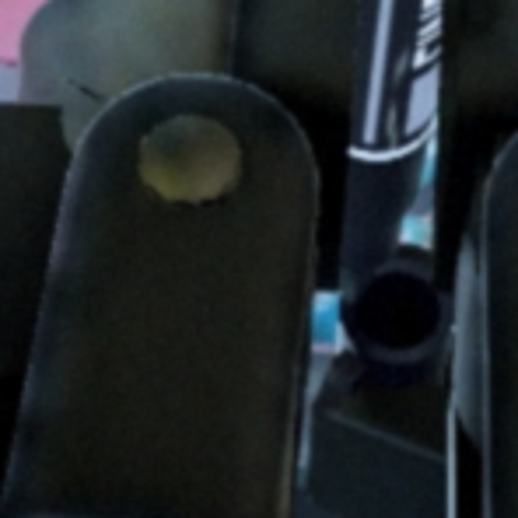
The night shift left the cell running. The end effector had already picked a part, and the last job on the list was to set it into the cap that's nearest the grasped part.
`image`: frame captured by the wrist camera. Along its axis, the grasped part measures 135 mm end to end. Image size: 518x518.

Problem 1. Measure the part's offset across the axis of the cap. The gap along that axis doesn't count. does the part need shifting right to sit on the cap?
yes
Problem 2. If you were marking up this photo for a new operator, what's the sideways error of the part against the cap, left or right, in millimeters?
Left, 4.5 mm
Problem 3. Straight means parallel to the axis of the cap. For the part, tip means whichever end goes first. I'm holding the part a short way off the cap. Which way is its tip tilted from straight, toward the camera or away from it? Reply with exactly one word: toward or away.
away
